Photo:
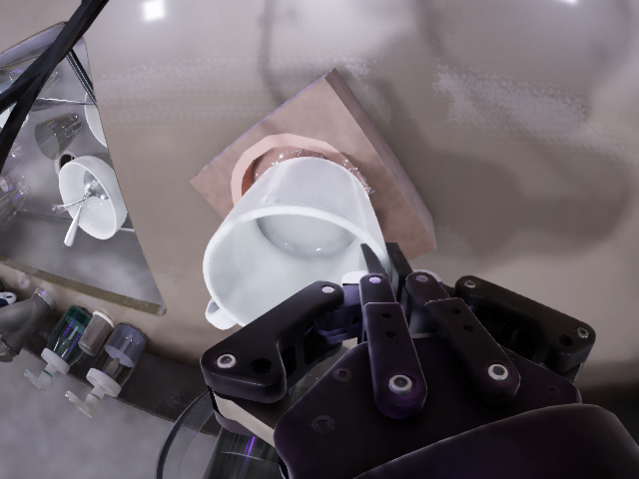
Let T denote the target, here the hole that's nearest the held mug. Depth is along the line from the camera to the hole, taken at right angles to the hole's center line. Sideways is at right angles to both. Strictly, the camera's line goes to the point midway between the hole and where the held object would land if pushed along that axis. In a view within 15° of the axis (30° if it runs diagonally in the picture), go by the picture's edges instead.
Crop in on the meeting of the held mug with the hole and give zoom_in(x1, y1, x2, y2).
zoom_in(140, 110, 420, 390)
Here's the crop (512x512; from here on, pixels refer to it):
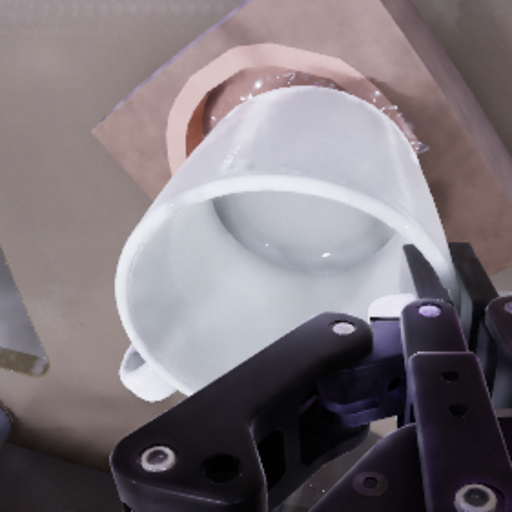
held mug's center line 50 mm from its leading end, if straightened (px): (275, 276)
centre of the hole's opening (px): (286, 169)
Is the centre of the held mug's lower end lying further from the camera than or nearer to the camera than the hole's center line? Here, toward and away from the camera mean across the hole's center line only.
nearer
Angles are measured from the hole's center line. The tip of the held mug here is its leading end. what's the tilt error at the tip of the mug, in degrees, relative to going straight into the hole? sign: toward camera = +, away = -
-3°
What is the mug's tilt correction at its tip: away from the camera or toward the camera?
The tip needs 3° toward the camera.
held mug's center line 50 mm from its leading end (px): (295, 277)
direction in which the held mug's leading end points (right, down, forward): [0.07, -0.61, 0.79]
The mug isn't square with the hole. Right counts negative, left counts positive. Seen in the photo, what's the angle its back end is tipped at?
-6°
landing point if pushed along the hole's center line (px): (319, 160)
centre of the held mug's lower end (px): (312, 180)
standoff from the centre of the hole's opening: 14 mm
